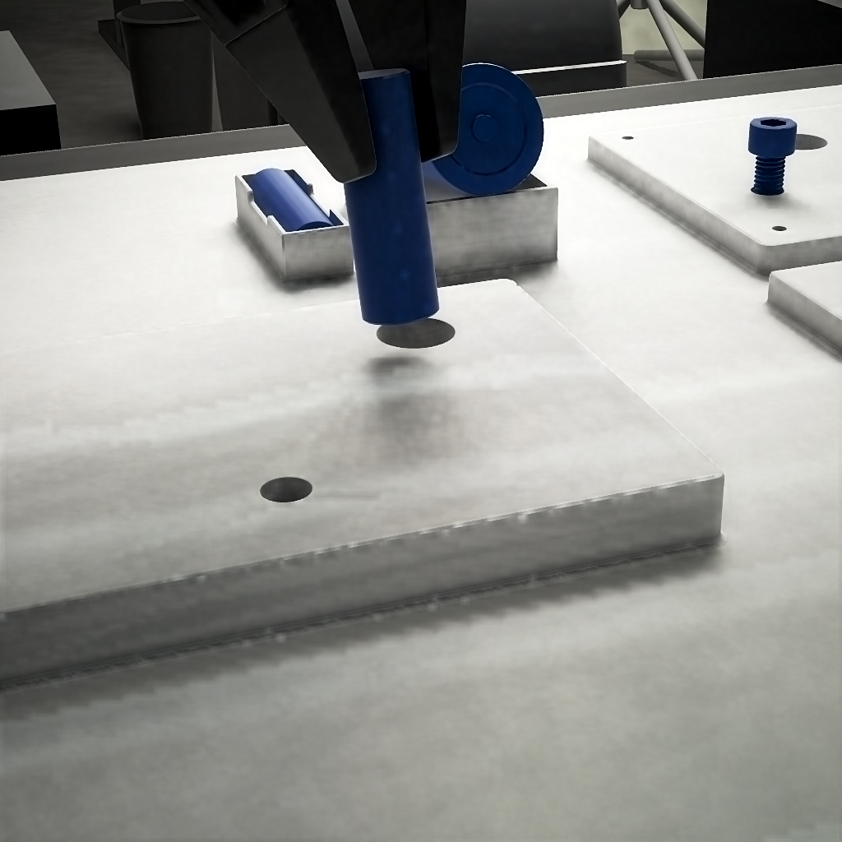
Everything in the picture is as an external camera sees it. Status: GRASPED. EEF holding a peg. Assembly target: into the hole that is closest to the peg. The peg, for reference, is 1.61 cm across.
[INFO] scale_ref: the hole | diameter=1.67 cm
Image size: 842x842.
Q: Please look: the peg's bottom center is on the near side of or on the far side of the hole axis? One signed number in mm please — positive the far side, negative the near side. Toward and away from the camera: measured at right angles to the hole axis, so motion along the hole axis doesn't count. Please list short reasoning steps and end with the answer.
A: Bottom at (401, 315), hole at (415, 332)
Gap along the axis ≈ 8.5 mm
Pushed straight in, it lands at (402, 353)
Its miss has a component of 20.5 px to the near side
Scale that way ≈ 1.87 px/mm
Offset = 20.5 / 1.87 = 11.0 mm
So: -11.0

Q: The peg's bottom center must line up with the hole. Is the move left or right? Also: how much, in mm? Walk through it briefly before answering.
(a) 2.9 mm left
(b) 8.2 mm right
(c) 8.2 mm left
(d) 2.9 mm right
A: Bottom at (401, 315), hole at (415, 332)
Gap along the axis ≈ 8.5 mm
Pushed straight in, it lands at (402, 353)
Its miss has a component of 13.9 px left
Scale that way ≈ 4.73 px/mm
Offset = 13.9 / 4.73 = 2.9 mm
So: d

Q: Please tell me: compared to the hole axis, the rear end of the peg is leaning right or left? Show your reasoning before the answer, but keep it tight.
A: Bottom at (401, 315)
30 mm back along its center line: (381, 170)
If it were straight, that would be at (397, 174)
The difference has a component of 15.5 px left
At about 5.02 px/mm, that's 15.5 / 5.02 = 3.1 mm
Its rear end leans asin(3.1 / 30) = 6° that way, so its bottom points right
So: left

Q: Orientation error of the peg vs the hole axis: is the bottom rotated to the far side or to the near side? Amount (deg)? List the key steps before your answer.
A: If it were straight, the peg would be seen about 68° from end-on
It's seen about 76° from end-on
Its rear end leans 76 - 68 = 8° to the far side, so its bottom points to the near side
So: near side, 8°
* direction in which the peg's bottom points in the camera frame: [0.13, 0.94, 0.30]
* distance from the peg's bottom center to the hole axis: 11.3 mm
